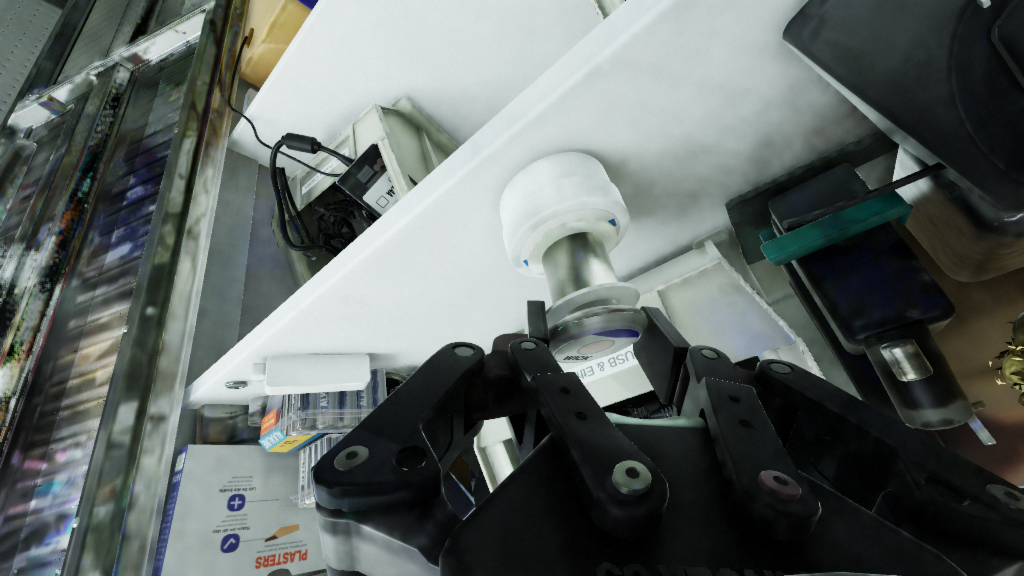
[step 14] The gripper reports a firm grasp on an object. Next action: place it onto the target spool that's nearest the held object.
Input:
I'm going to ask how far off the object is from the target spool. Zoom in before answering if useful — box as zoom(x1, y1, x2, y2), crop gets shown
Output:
zoom(460, 210, 660, 410)
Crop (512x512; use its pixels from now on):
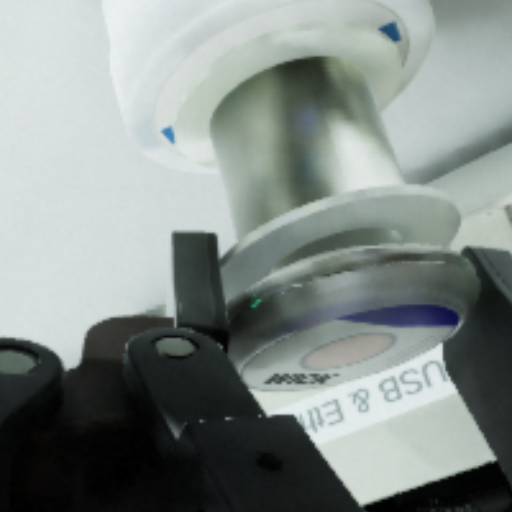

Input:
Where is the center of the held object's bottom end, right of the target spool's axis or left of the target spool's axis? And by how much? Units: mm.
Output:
2.5 mm left

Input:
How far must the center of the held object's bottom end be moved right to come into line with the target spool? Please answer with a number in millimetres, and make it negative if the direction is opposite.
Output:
2.5

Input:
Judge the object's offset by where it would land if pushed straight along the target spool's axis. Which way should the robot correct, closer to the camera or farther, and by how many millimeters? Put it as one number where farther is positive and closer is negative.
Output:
+6.0 mm

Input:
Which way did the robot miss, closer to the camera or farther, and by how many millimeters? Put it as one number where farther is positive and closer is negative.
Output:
-6.0 mm

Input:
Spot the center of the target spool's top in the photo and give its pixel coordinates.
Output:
[336, 263]

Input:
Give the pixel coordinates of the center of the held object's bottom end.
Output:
[326, 284]

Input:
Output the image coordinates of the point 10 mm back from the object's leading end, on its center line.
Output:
[345, 343]

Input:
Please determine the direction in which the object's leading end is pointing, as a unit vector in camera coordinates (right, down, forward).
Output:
[-0.20, -0.87, 0.46]

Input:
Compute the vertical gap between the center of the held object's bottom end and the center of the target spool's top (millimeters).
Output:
5.3

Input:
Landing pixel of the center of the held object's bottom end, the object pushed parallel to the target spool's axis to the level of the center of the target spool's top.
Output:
[317, 254]
